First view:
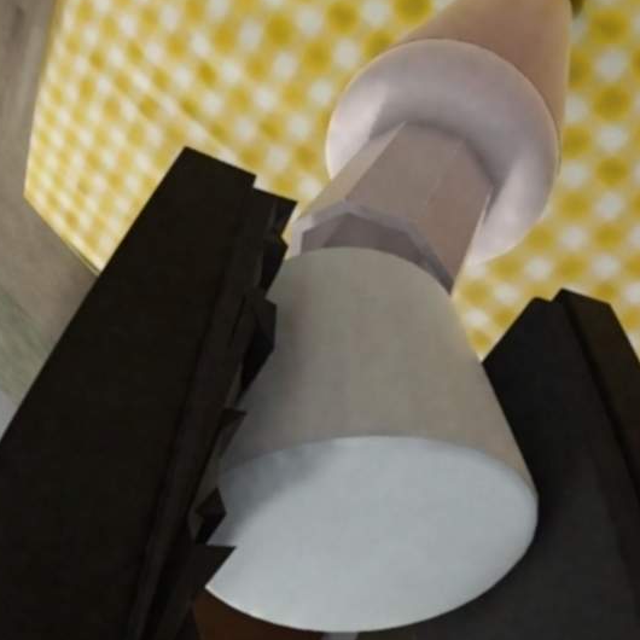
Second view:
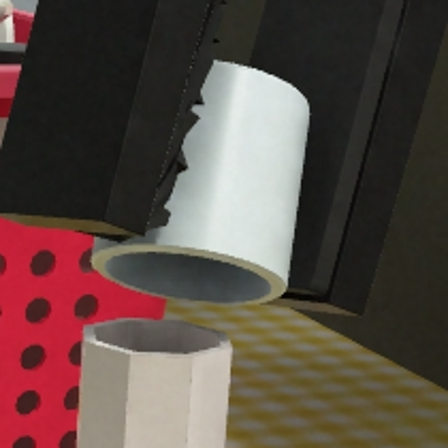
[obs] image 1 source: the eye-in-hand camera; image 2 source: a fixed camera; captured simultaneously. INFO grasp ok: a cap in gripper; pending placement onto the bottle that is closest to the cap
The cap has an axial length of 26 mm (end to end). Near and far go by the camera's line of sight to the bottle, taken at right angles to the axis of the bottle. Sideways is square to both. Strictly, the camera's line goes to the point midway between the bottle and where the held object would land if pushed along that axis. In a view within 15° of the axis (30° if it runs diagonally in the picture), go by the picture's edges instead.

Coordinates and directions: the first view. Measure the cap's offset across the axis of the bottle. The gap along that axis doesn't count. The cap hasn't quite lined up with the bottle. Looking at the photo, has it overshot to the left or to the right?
It has overshot to the right.
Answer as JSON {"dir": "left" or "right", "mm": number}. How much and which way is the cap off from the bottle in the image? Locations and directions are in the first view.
{"dir": "right", "mm": 2.1}
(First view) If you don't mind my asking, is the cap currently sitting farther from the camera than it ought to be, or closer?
farther
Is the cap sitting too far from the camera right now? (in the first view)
Yes
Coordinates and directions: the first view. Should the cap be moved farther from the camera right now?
No
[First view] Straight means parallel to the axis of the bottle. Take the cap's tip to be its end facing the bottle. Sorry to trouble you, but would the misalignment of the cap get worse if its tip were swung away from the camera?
Yes
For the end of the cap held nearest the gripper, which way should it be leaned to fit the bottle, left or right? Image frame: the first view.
left
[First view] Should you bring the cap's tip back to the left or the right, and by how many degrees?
The right, 19°
